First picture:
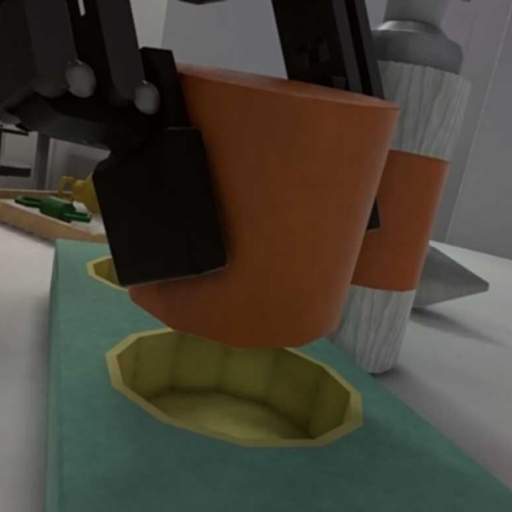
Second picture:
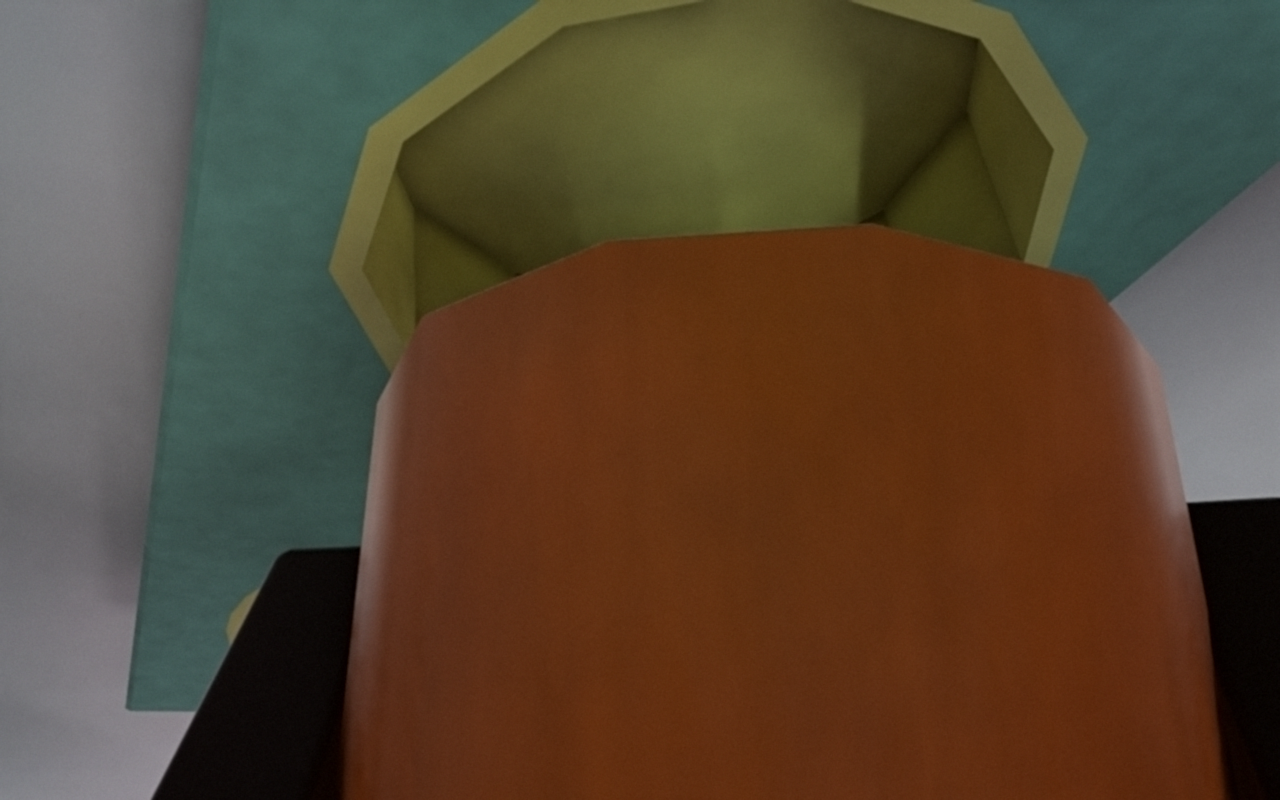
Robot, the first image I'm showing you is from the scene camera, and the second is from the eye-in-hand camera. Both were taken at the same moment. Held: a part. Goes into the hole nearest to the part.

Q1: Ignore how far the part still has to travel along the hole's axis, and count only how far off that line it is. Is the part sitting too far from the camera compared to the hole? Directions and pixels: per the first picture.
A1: Yes
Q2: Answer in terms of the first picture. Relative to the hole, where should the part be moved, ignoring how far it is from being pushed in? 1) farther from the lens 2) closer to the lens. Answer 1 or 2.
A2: 2
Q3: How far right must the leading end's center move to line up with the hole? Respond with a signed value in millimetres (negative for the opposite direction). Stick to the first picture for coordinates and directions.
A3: 3.7
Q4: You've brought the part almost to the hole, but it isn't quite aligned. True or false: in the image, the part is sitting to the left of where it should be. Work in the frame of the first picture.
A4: True
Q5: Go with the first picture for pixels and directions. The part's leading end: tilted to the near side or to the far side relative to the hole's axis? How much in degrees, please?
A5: far side, 10 degrees
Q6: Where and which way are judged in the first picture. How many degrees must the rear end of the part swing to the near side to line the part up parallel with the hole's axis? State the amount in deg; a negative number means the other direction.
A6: -10
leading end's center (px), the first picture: [232, 290]
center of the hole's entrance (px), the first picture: [234, 374]
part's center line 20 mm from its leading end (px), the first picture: [251, 194]
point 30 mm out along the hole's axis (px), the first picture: [264, 226]
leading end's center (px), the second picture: [755, 421]
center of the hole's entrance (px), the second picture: [709, 267]
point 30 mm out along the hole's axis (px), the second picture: [787, 689]
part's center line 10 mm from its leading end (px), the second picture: [762, 589]
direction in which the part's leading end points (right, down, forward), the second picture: [0.01, -0.91, 0.40]
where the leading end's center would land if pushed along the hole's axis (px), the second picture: [716, 216]
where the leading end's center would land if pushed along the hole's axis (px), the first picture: [218, 363]
